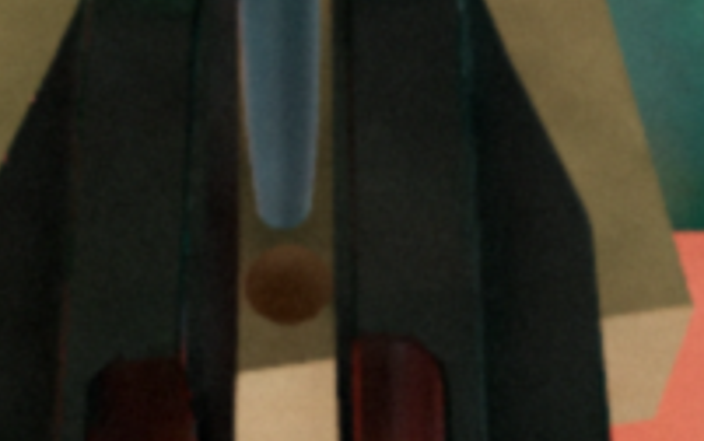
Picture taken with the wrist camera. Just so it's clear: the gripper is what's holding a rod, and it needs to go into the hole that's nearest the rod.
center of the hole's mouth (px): (288, 284)
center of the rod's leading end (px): (283, 210)
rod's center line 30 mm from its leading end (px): (279, 46)
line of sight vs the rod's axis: 28°
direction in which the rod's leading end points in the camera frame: [-0.01, 0.63, 0.77]
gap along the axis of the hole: 2.7 mm
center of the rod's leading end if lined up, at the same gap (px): (288, 272)
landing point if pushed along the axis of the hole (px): (283, 223)
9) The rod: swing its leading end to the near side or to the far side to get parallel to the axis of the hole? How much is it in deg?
far side, 1°
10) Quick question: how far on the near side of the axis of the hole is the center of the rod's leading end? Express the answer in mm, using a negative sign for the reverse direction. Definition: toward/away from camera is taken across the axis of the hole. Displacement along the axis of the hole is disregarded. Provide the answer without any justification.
-6.4
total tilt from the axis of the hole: 2°
